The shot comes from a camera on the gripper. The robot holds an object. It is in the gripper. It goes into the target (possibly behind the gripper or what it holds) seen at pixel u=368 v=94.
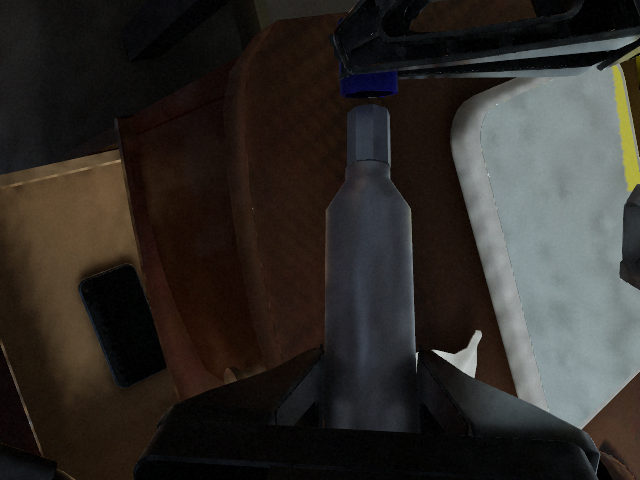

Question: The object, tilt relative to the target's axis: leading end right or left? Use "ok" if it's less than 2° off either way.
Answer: ok
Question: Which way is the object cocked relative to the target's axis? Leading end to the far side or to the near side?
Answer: far side
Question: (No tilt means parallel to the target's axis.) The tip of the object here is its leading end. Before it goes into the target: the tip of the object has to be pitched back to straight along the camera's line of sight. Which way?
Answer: Toward the lens
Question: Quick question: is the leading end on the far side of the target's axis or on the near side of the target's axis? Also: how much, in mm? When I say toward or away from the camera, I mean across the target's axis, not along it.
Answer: Hard to tell from this view: probably between 3 mm to the near side and 8 mm to the far side. A closer look or another angle would help.
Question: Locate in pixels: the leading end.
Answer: [368, 114]
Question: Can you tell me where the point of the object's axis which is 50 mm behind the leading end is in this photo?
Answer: [370, 267]
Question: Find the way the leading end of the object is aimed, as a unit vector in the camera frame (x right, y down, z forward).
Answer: [0.01, -0.97, 0.26]
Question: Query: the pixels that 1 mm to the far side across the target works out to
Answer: 0.4
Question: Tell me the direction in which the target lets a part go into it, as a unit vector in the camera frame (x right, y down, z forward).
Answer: [-0.04, -0.99, -0.12]
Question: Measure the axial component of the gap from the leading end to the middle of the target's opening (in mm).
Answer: 6 mm
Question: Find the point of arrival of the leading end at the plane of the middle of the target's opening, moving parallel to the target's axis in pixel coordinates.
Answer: [368, 96]
